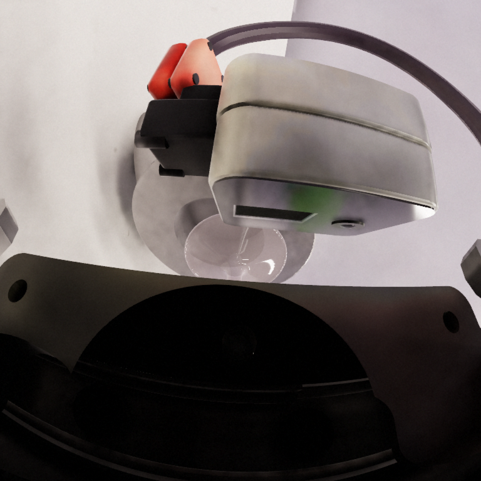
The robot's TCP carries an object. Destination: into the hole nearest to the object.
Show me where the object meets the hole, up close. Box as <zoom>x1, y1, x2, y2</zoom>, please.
<zoom>130, 100, 400, 370</zoom>
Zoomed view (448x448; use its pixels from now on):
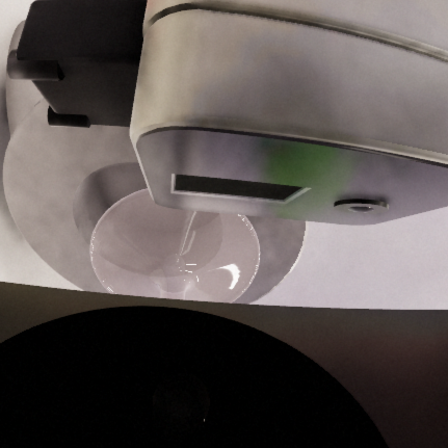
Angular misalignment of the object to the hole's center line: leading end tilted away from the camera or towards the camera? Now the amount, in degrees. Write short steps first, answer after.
Leading end at [174, 257]
10 mm back along its center line: [173, 273]
If it were straight, that would be at [170, 275]
The difference has a component of 2.6 px towards the camera
At about 1.56 px/mm, that's 2.6 / 1.56 = 1.7 mm
Its tail end leans asin(1.7 / 10) = 10° that way, so its leading end points away from the camera
Answer: 10° away
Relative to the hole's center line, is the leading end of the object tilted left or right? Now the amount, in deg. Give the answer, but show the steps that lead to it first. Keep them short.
Leading end at [174, 257]
10 mm back along its center line: [173, 273]
If it were straight, that would be at [170, 275]
The difference has a component of 2.8 px right
At about 2.52 px/mm, that's 2.8 / 2.52 = 1.1 mm
Its tail end leans asin(1.1 / 10) = 6° that way, so its leading end points left
Answer: 6° left
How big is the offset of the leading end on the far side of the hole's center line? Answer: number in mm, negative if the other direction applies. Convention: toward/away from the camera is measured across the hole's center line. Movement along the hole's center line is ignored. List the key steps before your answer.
Leading end at [174, 257], hole at [145, 227]
Gap along the axis ≈ 19.0 mm
Pushed straight in, it lands at [182, 225]
Its miss has a component of 11.7 px towards the camera
Scale that way ≈ 1.55 px/mm
Offset = 11.7 / 1.55 = 7.5 mm
Answer: -7.5
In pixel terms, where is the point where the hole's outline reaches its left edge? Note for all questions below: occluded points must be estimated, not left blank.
[72, 205]
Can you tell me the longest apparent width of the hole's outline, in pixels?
155
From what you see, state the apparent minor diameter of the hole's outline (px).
108
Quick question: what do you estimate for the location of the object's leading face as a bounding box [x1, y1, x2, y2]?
[91, 184, 259, 312]
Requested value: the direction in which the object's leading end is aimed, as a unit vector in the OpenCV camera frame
[0.02, -0.60, 0.80]
